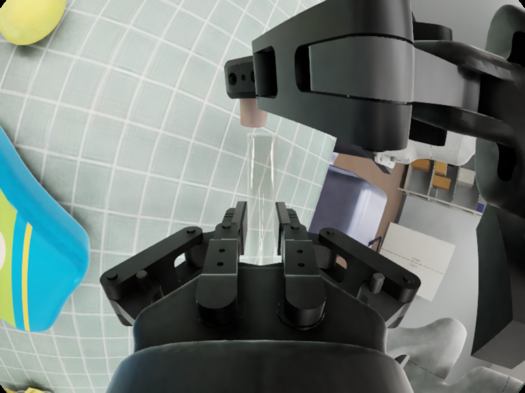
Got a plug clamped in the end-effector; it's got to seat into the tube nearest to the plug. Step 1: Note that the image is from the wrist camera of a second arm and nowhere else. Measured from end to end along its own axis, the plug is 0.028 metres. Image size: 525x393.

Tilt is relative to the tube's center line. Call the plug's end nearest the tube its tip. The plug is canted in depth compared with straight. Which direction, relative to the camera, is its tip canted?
Away from the camera
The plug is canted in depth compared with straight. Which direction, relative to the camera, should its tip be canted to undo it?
Toward the camera
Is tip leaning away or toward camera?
away
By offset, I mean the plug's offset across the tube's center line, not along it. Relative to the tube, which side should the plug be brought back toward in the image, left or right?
Right
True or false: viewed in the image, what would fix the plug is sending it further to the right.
True
